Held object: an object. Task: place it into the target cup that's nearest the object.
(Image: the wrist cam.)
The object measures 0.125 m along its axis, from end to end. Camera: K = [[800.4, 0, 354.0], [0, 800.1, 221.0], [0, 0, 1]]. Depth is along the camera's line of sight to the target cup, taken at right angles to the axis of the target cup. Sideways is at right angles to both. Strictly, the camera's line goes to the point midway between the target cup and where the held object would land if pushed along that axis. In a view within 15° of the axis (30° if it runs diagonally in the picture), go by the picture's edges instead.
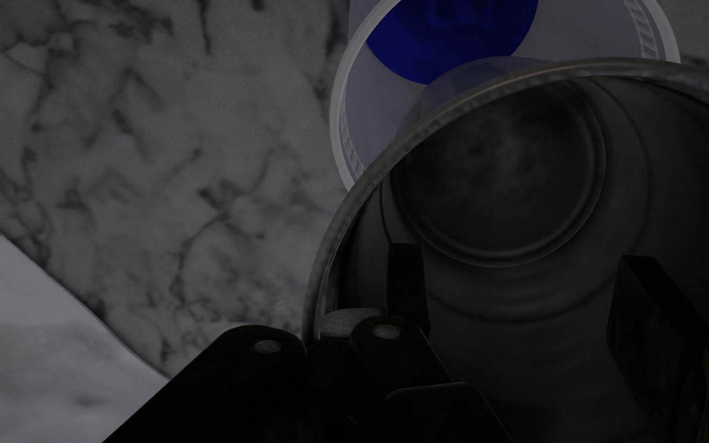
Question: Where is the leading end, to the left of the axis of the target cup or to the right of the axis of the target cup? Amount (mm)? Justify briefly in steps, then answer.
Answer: Leading end at (498, 165), target cup at (507, 123)
Gap along the axis ≈ 20.5 mm
Pushed straight in, it lands at (485, 135)
Its miss has a component of 24.9 px to the left
Scale that way ≈ 3.1 px/mm
Offset = 24.9 / 3.1 = 8.0 mm
=> 8.0 mm left
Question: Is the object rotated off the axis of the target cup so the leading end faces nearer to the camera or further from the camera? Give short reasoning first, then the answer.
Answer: If it were straight, the object would be seen about 32° from end-on
It's seen about 17° from end-on
Its tail end leans 32 - 17 = 15° nearer to the camera, so its leading end points further from the camera
=> Further
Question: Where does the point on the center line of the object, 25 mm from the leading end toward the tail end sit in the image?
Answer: (510, 189)
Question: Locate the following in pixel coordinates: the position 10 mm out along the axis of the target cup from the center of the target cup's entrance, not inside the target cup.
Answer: (514, 137)
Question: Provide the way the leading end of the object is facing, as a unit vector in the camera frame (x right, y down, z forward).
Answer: [0.04, -0.33, 0.94]
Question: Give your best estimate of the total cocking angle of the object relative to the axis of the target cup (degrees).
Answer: 15
